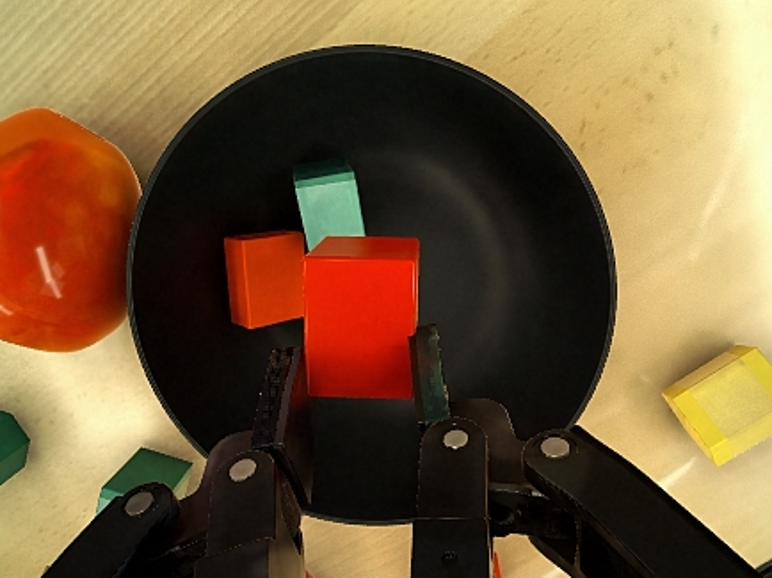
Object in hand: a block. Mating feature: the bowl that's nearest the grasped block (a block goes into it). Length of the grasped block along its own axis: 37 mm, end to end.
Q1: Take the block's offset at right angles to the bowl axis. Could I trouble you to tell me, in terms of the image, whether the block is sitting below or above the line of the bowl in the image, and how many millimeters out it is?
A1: Above, 11.8 mm

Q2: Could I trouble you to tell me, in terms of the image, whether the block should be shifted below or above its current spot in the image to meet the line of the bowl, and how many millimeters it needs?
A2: Below, 11.8 mm

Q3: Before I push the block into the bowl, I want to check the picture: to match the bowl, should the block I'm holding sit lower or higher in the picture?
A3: lower

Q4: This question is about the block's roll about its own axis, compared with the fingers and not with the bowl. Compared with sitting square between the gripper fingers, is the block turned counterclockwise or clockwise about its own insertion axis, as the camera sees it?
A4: Clockwise

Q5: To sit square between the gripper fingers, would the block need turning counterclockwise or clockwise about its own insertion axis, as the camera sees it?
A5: Counterclockwise

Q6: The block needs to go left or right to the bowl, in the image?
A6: Left

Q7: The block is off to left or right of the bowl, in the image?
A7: Right
